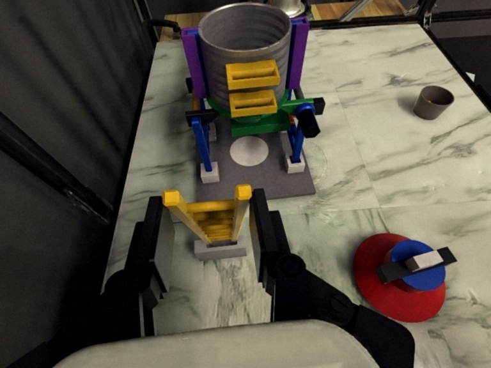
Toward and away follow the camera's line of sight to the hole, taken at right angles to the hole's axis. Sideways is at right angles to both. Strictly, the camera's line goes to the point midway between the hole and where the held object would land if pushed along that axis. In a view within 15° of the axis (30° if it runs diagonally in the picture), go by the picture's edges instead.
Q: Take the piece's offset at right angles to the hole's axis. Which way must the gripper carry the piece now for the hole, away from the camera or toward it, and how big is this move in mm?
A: Toward the camera, 2.9 mm.
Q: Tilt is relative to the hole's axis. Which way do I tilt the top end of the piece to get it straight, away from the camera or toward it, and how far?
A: Away from the camera, 16 degrees
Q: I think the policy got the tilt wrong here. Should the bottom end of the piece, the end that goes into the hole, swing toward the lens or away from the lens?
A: toward
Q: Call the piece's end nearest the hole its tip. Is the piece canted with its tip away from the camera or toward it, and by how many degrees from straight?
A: Tip away from the camera, 16°
